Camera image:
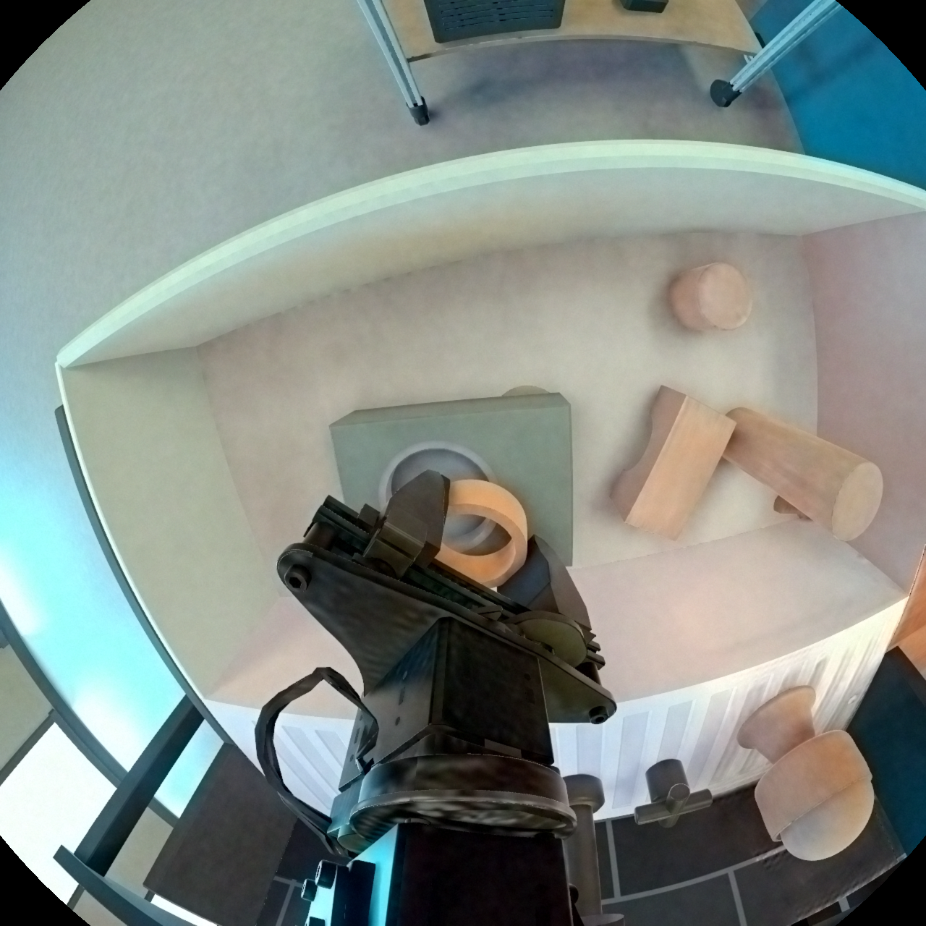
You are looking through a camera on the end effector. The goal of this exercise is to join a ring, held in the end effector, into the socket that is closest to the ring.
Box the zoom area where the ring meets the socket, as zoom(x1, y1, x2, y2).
zoom(320, 380, 610, 670)
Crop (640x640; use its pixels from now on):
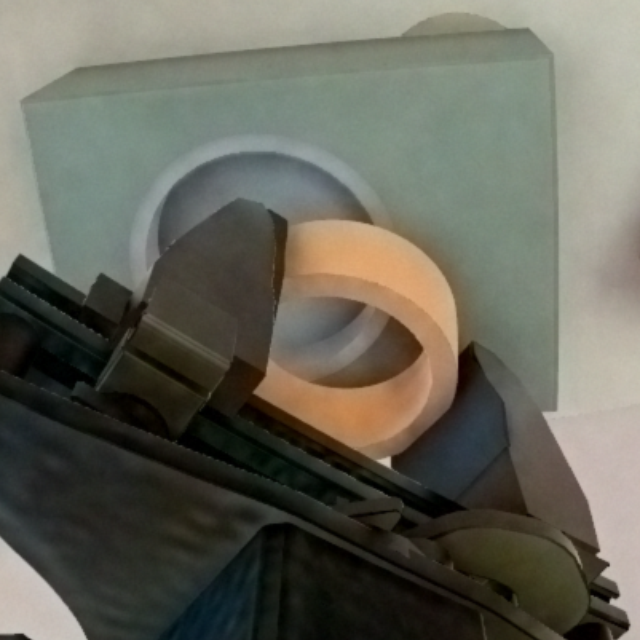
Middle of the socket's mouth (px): (262, 267)
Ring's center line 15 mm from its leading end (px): (330, 375)
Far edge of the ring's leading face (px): (314, 401)
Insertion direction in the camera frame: [0.09, -0.31, 0.95]
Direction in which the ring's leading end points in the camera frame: [0.11, -0.48, 0.87]
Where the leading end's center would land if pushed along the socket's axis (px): (343, 291)
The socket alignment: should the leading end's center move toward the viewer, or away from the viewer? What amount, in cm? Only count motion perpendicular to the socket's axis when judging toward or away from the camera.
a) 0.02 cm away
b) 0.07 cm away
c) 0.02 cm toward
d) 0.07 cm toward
d
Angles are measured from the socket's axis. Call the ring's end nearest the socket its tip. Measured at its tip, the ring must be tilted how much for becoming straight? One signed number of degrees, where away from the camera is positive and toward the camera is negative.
+11°
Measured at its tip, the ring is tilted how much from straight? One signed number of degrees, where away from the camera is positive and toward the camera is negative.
-11°
